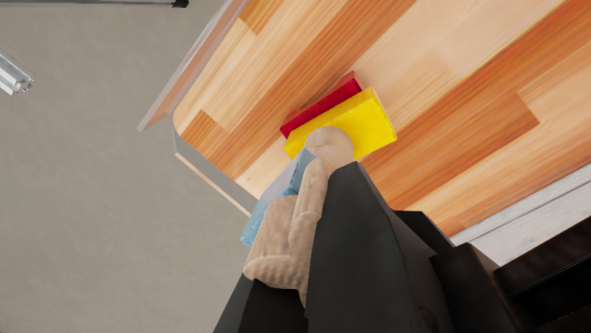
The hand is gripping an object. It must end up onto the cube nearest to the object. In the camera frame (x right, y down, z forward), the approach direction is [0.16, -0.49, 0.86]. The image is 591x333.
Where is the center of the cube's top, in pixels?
(299,242)
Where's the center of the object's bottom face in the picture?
(323,208)
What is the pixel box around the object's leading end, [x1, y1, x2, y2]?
[264, 151, 389, 255]
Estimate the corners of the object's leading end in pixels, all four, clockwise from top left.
(315,151), (389,206), (331,255), (264,210)
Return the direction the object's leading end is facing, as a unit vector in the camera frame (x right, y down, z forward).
[0.16, -0.47, 0.87]
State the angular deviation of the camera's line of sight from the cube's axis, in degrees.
43°
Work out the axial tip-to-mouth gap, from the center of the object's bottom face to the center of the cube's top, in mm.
1 mm
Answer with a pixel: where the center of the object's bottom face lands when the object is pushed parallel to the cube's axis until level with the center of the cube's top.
(323,207)
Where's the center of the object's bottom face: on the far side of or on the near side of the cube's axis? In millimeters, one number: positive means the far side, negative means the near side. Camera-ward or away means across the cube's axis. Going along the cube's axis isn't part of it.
-15
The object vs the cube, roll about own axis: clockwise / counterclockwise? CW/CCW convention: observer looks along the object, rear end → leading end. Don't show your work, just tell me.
Counterclockwise
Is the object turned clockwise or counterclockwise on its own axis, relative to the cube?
Counterclockwise
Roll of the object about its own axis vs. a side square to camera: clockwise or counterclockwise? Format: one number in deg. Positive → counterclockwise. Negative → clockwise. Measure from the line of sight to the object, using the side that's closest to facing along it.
-33
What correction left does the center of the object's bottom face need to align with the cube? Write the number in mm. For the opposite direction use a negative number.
+5
